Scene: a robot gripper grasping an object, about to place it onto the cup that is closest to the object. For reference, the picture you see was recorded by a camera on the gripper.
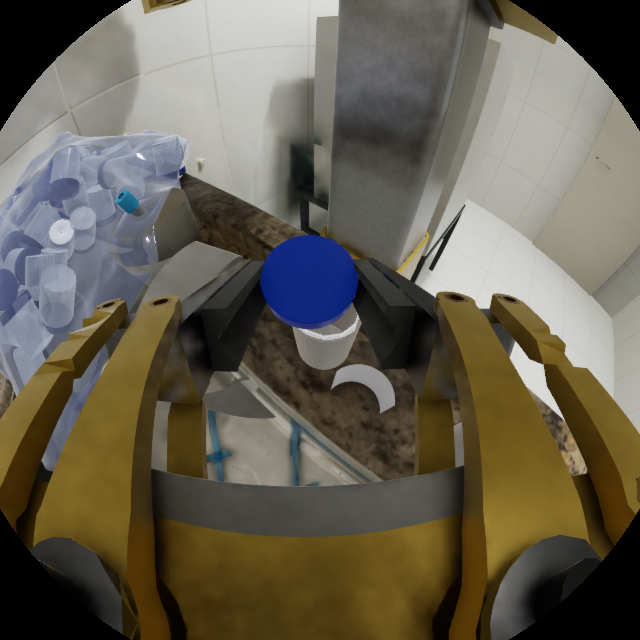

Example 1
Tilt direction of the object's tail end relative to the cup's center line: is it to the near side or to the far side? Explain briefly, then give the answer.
Lower end at (309, 284)
10 mm back along its center line: (309, 275)
If it were straight, that would be at (309, 270)
The difference has a component of 4.3 px to the near side
At about 1.65 px/mm, that's 4.3 / 1.65 = 2.6 mm
Its tail end leans asin(2.6 / 10) = 15° that way, so its lower end points to the far side
Final answer: near side
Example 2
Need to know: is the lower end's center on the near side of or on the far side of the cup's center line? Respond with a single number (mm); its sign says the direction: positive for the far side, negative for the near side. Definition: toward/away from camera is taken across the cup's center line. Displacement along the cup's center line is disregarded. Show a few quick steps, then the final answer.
Lower end at (309, 284), cup at (326, 306)
Gap along the axis ≈ 22.0 mm
Pushed straight on, it lands at (309, 308)
Its miss has a component of 2.1 px to the near side
Scale that way ≈ 1.48 px/mm
Offset = 2.1 / 1.48 = 1.4 mm
Final answer: -1.4
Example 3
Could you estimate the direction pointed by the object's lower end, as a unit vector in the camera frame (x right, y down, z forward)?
[-0.03, 0.26, 0.97]
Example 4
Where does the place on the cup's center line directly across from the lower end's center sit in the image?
(328, 282)
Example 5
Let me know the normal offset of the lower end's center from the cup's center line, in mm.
9.8 mm
